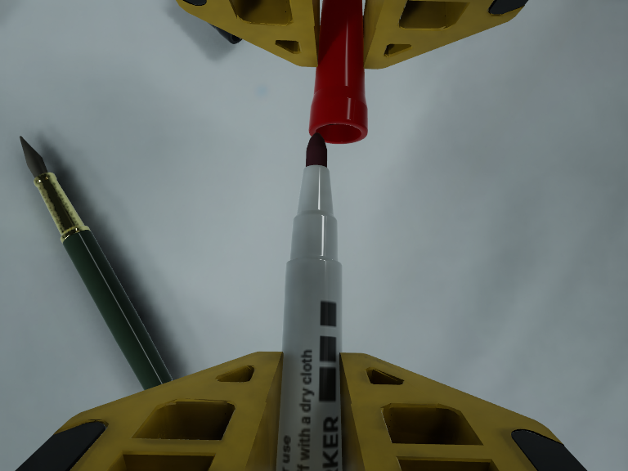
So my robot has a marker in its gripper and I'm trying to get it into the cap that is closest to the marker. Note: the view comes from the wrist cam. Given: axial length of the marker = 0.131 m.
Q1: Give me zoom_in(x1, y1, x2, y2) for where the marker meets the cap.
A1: zoom_in(210, 50, 410, 250)
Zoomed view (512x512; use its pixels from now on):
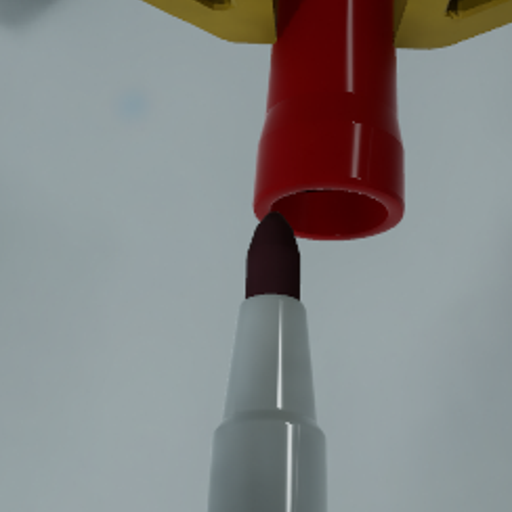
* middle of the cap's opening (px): (328, 214)
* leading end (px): (274, 214)
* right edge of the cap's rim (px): (386, 216)
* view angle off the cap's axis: 68°
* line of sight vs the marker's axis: 62°
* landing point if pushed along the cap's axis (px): (276, 175)
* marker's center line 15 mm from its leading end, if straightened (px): (266, 385)
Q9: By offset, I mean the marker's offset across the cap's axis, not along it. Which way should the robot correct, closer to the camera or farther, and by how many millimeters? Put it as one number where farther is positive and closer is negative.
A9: +8 mm
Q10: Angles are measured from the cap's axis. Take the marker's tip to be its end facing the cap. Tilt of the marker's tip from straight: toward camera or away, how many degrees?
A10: Away, 6°
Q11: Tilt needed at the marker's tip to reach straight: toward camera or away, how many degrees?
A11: Toward, 6°
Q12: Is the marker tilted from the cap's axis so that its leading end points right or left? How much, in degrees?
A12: 1° left
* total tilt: 6°
